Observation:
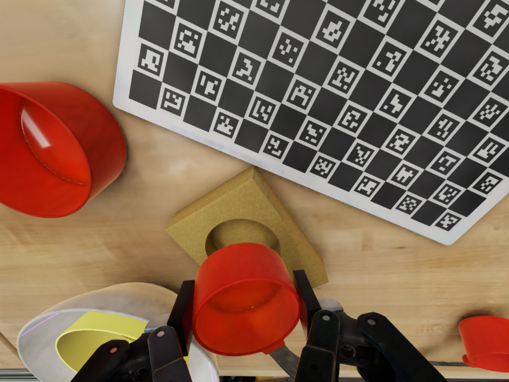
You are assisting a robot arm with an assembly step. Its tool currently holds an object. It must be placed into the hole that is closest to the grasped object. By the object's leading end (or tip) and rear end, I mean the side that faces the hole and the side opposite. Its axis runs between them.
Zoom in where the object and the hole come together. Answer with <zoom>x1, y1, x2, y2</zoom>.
<zoom>160, 160, 370, 370</zoom>
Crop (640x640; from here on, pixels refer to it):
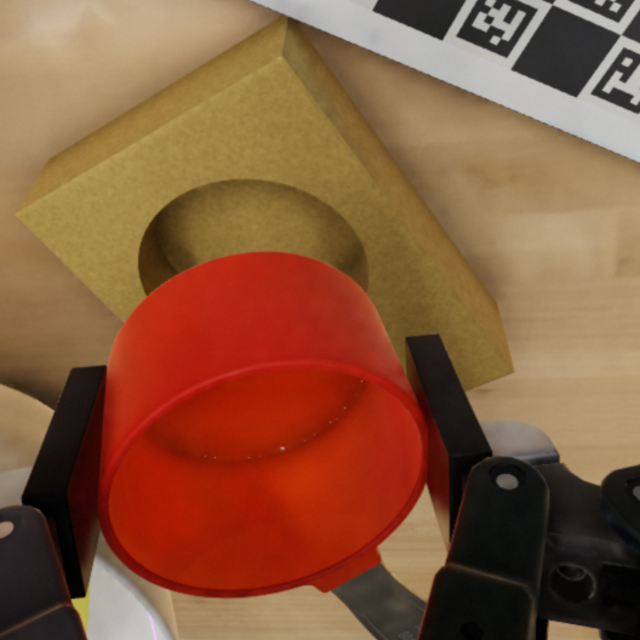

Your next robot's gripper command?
Tilt the object's rear end 14 degrees left and 5 degrees away from the camera, pivoting on its leading end. Move the object 2 mm left and 9 mm away from the camera. Then guide it straight in.

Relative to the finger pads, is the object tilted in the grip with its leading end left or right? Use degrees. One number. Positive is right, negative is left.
-7
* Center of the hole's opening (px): (252, 275)
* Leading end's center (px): (247, 357)
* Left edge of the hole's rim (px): (137, 258)
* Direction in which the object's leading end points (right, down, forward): [-0.19, -0.42, 0.89]
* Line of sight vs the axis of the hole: 42 degrees
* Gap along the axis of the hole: 36 mm
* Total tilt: 15 degrees
